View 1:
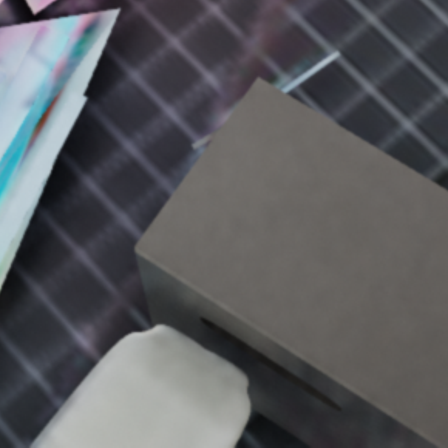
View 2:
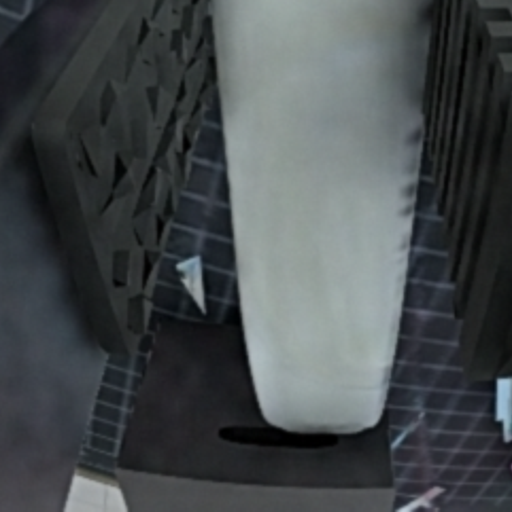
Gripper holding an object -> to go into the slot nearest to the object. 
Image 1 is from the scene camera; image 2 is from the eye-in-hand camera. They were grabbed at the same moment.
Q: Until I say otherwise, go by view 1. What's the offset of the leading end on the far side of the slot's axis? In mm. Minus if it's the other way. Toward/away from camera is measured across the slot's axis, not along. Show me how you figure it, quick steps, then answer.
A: View 1: leading end at [206, 349], slot at [270, 363]
View 2: leading end at [322, 430], slot at [277, 437]
Let g be the gap along the axis, d the offset away from view 1's camera, and s the offset to the right in view 1
s ≈ -9.2 mm
In view 1 it looks 3.7 mm out along the axis: 0.98 g + 0.21 d = 3.7
In view 2 it looks 1.5 mm out along the axis: 0.59 g + 0.78 d + 0.19 s = 1.5
Solving: g = 3.4 mm, d = 1.6 mm
So: +1.6

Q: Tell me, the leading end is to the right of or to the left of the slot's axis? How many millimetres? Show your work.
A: Leading end at [206, 349], slot at [270, 363]
Gap along the axis ≈ 3.5 mm
Pushed straight in, it lands at [219, 330]
Its miss has a component of 61.0 px to the left
Scale that way ≈ 6.61 px/mm
Offset = 61.0 / 6.61 = 9.2 mm
So: Left, 9.2 mm

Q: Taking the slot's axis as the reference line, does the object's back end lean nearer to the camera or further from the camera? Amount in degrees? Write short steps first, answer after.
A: If it were straight, the object would be seen about 78° from end-on
It's seen about 64° from end-on
Its back end leans 78 - 64 = 14° nearer to the camera, so its leading end points further from the camera
So: Nearer, 14°

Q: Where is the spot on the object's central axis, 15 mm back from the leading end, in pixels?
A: [151, 422]

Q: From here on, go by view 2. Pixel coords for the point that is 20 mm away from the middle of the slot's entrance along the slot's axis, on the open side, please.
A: [276, 382]

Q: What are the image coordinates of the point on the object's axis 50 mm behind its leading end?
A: [322, 318]

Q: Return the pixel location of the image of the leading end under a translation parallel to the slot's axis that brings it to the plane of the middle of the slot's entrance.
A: [321, 439]

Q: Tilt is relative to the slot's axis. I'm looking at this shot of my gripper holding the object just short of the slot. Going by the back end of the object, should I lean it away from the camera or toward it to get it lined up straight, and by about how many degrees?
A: Away from the camera, 15°

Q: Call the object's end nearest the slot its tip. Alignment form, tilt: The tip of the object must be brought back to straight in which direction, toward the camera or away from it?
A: The tip must be brought back 15° toward the camera.
